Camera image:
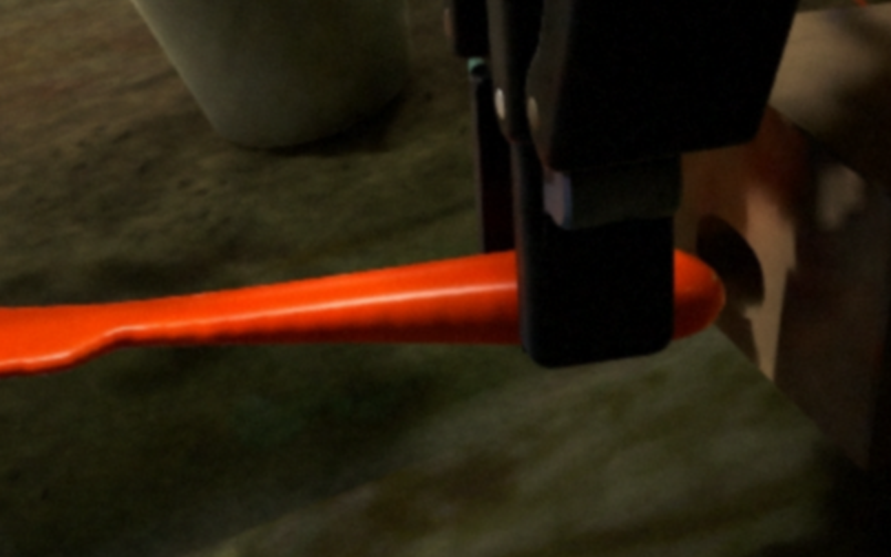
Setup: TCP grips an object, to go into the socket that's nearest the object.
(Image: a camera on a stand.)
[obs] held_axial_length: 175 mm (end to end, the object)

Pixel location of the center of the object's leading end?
[720, 288]
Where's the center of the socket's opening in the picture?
[729, 264]
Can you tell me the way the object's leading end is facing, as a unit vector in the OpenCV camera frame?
[1.00, -0.05, 0.08]
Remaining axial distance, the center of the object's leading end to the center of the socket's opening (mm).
1.9 mm
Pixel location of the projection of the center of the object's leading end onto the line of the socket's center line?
[717, 266]
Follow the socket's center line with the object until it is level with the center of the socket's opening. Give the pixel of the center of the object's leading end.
[732, 287]
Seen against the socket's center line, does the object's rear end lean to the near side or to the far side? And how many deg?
4 degrees to the far side
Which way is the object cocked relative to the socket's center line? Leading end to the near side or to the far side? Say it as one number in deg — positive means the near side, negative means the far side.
4
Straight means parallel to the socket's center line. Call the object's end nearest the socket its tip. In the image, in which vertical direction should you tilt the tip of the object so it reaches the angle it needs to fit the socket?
Up
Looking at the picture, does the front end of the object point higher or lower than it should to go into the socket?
lower
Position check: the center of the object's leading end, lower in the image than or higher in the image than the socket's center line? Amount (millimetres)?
3.5 mm lower
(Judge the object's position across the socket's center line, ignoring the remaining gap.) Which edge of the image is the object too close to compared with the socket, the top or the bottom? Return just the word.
bottom
